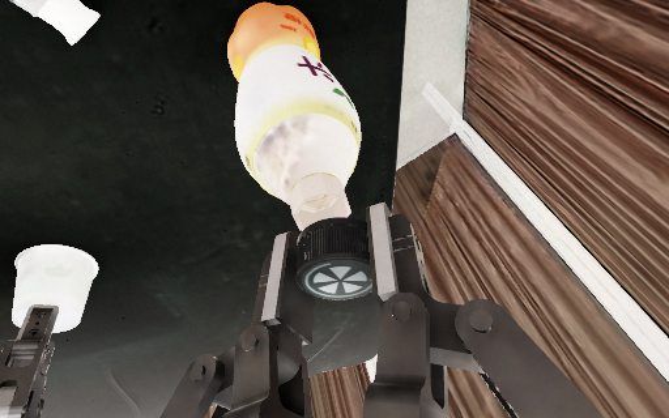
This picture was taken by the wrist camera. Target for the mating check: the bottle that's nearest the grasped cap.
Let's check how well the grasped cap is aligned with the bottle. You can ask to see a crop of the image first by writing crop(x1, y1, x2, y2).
crop(250, 140, 430, 320)
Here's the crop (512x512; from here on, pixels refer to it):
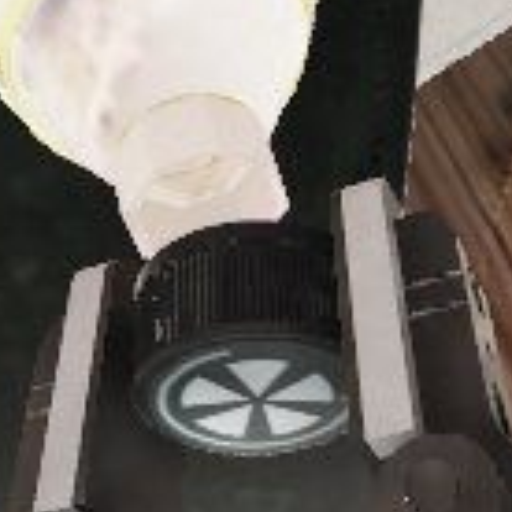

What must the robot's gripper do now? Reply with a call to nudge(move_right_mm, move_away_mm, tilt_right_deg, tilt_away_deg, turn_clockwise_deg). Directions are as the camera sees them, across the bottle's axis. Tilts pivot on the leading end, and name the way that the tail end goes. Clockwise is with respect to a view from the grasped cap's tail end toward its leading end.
nudge(-2.8, 4.5, 13, -1, 0)

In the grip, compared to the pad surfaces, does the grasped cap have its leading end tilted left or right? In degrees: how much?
0 deg
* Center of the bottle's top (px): (207, 211)
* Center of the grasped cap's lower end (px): (253, 294)
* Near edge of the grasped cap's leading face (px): (231, 220)
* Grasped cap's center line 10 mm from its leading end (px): (256, 358)
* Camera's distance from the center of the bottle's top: 15.0 cm
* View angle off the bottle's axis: 48 deg
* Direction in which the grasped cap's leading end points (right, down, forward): [-0.02, -0.75, 0.66]
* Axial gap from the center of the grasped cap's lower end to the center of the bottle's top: 21 mm
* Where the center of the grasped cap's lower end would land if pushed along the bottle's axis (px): (218, 186)
